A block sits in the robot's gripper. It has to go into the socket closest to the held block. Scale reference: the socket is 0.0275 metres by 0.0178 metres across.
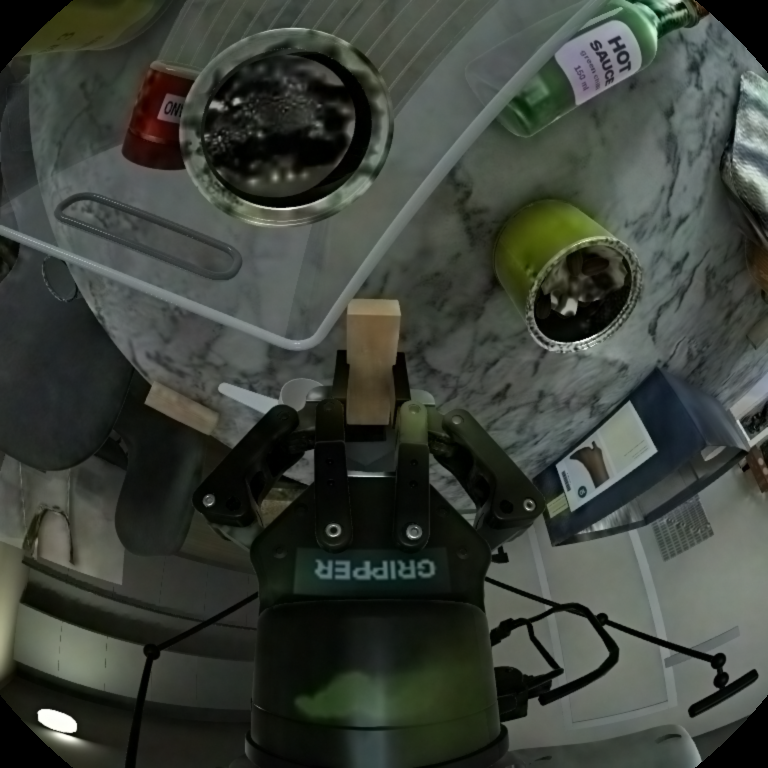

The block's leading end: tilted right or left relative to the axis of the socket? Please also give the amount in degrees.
left, 1°
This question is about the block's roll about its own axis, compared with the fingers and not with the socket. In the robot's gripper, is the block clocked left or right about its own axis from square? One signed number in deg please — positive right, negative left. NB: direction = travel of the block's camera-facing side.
+1
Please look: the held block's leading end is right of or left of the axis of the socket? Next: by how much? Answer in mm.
right, 2 mm
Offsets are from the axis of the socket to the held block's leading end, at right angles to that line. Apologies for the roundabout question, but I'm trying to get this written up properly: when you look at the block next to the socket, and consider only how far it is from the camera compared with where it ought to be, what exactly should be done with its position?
Move it closer to the camera
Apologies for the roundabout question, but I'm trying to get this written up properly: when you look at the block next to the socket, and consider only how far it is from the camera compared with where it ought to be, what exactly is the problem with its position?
It's too far from the camera
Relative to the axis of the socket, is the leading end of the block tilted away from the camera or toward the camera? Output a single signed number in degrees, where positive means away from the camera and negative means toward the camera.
-5
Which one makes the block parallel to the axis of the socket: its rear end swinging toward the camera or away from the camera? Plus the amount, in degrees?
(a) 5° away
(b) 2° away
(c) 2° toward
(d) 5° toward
d
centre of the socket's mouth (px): [363, 430]
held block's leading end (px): [367, 415]
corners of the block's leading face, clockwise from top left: [347, 406], [387, 407], [388, 425], [347, 425]
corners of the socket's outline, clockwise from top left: [342, 419], [384, 418], [386, 441], [342, 442]
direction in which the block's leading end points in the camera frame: [-0.07, 0.73, 0.68]
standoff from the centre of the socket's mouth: 11 mm
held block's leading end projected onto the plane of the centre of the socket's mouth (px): [367, 426]
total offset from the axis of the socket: 4 mm
